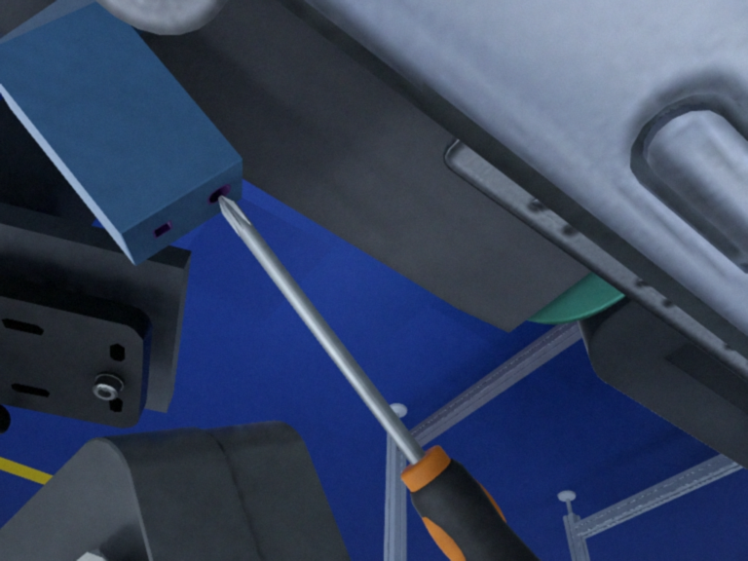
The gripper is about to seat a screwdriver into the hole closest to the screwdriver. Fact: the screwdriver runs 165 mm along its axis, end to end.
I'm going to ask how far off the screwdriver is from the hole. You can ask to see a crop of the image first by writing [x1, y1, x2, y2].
[190, 160, 310, 280]
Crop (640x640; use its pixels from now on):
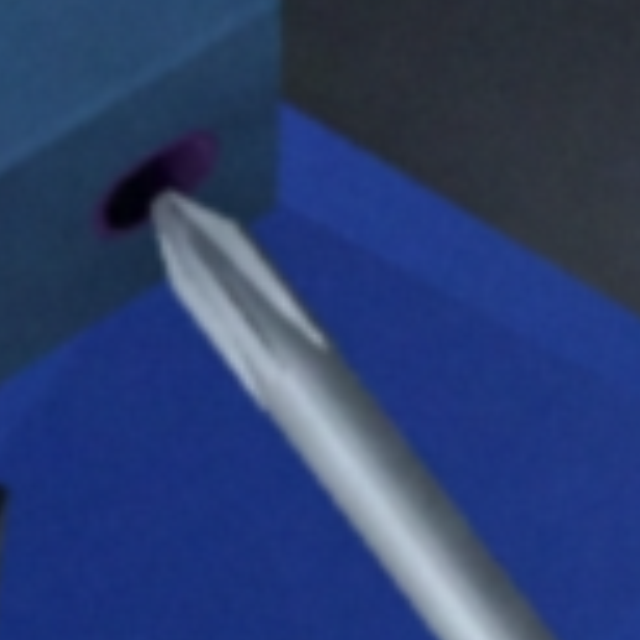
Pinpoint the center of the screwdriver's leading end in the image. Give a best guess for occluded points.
[165, 198]
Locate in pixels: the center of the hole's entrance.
[156, 185]
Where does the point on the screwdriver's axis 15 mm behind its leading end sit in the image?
[351, 445]
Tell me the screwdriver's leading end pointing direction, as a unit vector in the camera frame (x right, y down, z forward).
[-0.61, -0.78, 0.15]
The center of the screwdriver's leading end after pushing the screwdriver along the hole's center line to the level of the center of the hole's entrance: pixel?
[151, 181]
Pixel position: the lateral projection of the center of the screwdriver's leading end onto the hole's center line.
[169, 202]
